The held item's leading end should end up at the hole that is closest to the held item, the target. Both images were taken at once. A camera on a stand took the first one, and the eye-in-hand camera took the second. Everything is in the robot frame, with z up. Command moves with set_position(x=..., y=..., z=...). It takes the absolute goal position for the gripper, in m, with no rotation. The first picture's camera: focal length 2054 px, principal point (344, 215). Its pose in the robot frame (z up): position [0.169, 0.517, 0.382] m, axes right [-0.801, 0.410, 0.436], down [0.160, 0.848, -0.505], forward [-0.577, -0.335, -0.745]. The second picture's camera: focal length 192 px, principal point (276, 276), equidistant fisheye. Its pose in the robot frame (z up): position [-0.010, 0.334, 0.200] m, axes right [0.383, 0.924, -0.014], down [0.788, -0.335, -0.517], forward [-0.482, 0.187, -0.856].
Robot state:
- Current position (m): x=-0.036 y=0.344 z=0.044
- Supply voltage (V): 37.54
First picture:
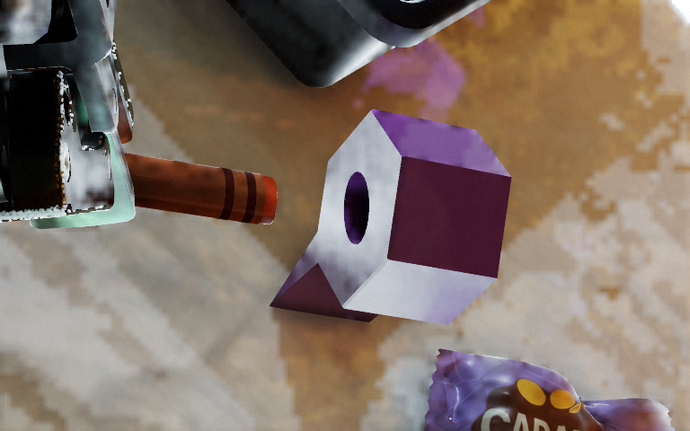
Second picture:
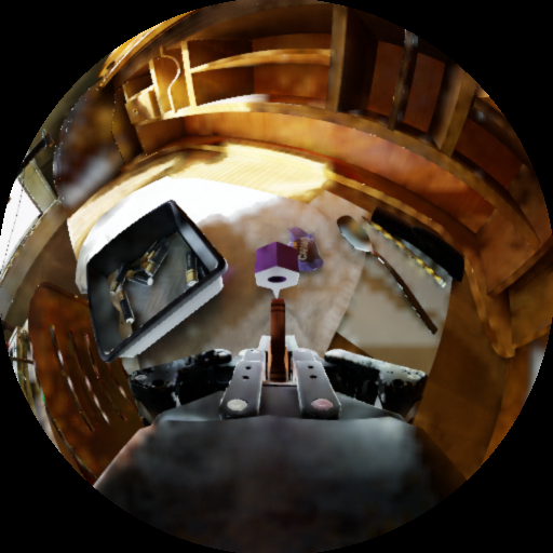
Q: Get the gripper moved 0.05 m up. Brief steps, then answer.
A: Now at x=-0.036 y=0.344 z=0.044
Move by x=0.000 y=0.000 z=0.050
x: -0.036 + 0.000 = -0.036
y: 0.344 + 0.000 = 0.344
z: 0.044 + 0.050 = 0.094
So: set_position(x=-0.036, y=0.344, z=0.094)

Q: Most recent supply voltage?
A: 37.54 V

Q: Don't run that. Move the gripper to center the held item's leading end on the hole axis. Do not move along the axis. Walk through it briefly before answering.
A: Now at x=-0.036 y=0.344 z=0.044
Move by x=0.000 y=0.000 z=0.003
x: -0.036 + 0.000 = -0.036
y: 0.344 + 0.000 = 0.344
z: 0.044 + 0.003 = 0.047
So: set_position(x=-0.036, y=0.344, z=0.047)
